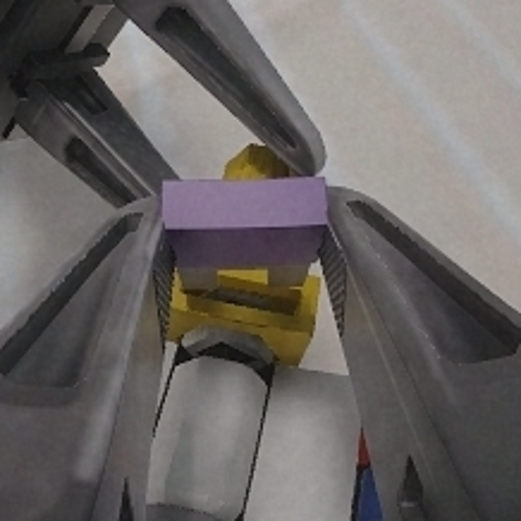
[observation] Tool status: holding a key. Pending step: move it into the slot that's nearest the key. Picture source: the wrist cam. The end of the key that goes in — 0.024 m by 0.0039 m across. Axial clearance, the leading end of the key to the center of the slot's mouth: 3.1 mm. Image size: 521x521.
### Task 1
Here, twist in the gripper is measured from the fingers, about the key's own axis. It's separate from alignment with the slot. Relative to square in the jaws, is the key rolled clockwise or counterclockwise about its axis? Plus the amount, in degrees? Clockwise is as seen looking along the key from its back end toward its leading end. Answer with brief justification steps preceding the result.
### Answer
Across its leading end, its midline runs from (187, 284) to (298, 282)
Square in the fingers, that would run from (187, 286) to (298, 280)
So it's rolled about 2° clockwise
Final answer: Clockwise, 2°

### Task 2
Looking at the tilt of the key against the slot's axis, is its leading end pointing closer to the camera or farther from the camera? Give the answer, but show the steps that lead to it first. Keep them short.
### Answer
Leading end at (242, 284)
30 mm back along its center line: (243, 233)
If it were straight, that would be at (263, 192)
The difference has a component of 39.6 px closer to the camera
At about 4.69 px/mm, that's 39.6 / 4.69 = 8.4 mm
Its back end leans asin(8.4 / 30) = 16° that way, so its leading end points farther from the camera
Final answer: Farther

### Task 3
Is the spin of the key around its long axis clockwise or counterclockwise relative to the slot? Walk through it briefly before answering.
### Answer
Across its leading end, its midline runs from (187, 284) to (298, 282)
Matched to the slot, that would run from (188, 273) to (297, 293)
So it's rolled about 12° counterclockwise
Final answer: Counterclockwise
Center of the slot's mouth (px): (241, 292)
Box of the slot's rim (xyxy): [179, 267, 302, 316]
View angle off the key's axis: 16°
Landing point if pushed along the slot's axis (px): (241, 291)
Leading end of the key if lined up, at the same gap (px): (243, 284)
